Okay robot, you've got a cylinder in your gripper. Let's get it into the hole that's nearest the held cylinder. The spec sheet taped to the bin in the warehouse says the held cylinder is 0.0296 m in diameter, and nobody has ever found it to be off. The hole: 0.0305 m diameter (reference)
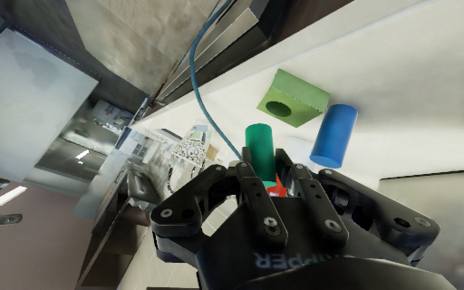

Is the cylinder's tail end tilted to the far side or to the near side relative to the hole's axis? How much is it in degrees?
12° to the near side
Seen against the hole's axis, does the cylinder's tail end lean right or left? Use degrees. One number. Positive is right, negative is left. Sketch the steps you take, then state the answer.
Leading end at (258, 130)
50 mm back along its center line: (260, 173)
If it were straight, that would be at (239, 171)
The difference has a component of 20.0 px right
At about 0.99 px/mm, that's 20.0 / 0.99 = 20.2 mm
Its tail end leans asin(20.2 / 50) = 24° that way, so its leading end points left
Answer: 24
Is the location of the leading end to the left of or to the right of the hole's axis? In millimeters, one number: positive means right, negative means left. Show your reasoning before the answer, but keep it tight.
Leading end at (258, 130), hole at (278, 109)
Gap along the axis ≈ 32.0 mm
Pushed straight in, it lands at (269, 106)
Its miss has a component of 9.6 px left
Scale that way ≈ 0.88 px/mm
Offset = 9.6 / 0.88 = 10.9 mm
Answer: -10.9
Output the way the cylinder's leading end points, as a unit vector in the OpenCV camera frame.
[0.02, -0.90, 0.43]
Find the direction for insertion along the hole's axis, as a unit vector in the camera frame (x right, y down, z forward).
[0.42, -0.88, 0.21]
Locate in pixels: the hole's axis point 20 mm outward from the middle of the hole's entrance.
(271, 124)
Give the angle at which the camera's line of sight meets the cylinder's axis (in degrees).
60
